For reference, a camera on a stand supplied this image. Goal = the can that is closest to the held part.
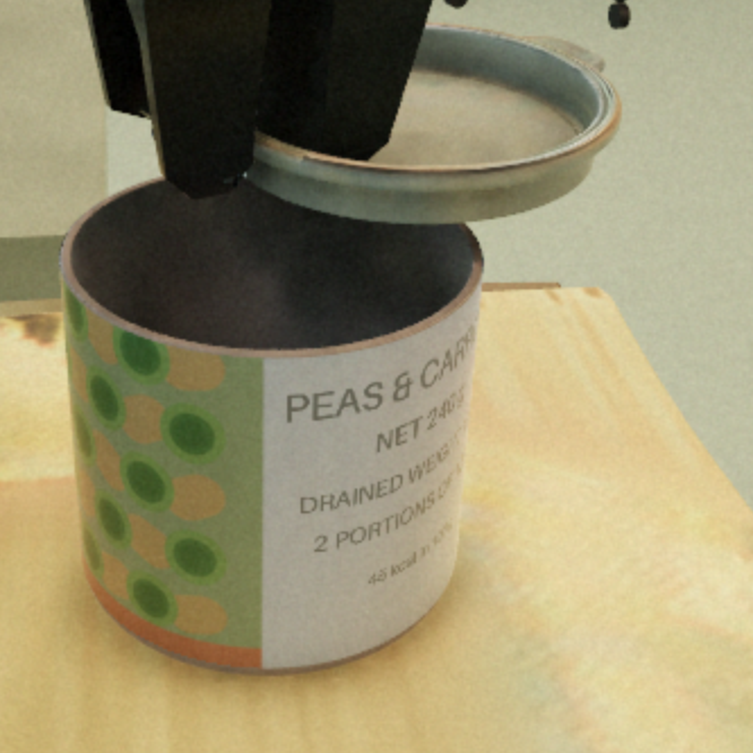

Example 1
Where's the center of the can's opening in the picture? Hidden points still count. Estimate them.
(273, 245)

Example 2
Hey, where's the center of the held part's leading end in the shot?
(408, 142)

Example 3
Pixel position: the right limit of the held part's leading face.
(592, 147)

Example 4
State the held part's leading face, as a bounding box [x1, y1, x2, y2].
[224, 76, 594, 225]

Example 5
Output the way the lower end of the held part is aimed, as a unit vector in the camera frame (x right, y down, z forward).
[-0.03, 0.87, 0.50]

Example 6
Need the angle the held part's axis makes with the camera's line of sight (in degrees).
67

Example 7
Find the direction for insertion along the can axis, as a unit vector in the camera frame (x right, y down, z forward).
[-0.04, 0.88, 0.48]

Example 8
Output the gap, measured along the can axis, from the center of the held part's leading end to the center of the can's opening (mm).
9

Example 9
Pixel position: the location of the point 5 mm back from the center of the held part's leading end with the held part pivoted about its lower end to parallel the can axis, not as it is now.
(410, 112)

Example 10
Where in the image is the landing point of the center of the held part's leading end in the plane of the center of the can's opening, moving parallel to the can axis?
(405, 196)

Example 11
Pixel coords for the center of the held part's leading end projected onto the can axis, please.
(273, 188)

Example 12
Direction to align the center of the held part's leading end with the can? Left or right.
Left

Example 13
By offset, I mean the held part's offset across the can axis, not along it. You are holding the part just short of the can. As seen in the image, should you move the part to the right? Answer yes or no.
No

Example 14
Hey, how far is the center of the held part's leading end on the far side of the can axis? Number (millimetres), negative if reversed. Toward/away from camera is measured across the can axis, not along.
+20

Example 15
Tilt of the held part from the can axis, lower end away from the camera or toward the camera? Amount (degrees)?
1 degree away
